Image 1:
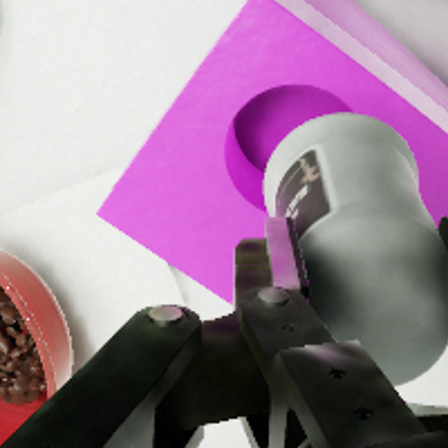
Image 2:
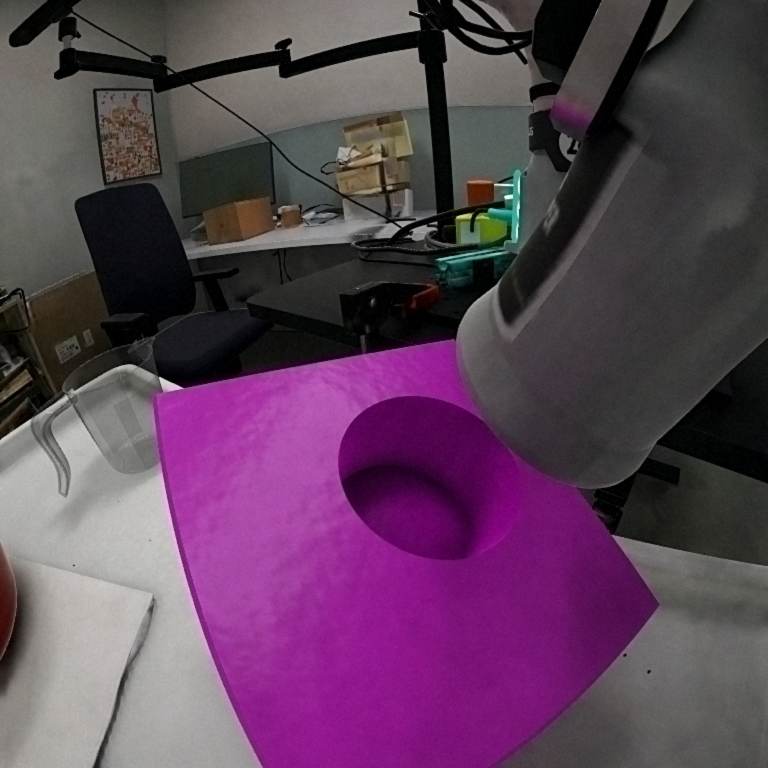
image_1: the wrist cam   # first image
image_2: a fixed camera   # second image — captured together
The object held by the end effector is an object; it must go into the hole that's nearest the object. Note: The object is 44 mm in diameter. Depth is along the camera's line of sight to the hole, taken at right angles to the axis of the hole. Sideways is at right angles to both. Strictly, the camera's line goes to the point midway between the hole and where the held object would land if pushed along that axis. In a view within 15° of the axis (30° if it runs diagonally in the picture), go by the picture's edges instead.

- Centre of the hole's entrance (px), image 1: (295, 153)
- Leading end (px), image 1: (340, 183)
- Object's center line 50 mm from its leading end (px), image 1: (371, 287)
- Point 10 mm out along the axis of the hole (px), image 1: (295, 164)
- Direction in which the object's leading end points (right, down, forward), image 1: [-0.01, -0.50, 0.87]
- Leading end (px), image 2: (558, 383)
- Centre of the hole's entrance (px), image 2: (435, 467)
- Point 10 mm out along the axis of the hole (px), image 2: (450, 443)
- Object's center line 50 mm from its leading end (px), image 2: (732, 159)
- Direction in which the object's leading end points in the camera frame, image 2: [-0.25, 0.58, 0.77]
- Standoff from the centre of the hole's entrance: 35 mm
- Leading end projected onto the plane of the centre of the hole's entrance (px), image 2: (485, 480)
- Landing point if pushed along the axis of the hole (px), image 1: (335, 144)
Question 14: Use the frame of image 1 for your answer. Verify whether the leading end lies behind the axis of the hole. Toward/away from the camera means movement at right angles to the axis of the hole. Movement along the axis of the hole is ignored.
No
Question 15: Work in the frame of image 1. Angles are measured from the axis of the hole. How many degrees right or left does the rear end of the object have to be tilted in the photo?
4.8° left.
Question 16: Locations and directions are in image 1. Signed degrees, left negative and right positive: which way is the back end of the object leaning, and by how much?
+4.8°
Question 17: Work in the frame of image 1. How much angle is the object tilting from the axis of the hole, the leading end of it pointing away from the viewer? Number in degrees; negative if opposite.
-6.8
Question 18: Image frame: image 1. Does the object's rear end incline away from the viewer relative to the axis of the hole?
Yes
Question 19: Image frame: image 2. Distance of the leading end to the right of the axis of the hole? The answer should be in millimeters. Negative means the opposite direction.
12
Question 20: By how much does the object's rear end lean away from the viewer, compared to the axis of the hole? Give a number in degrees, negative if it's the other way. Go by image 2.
-5.3
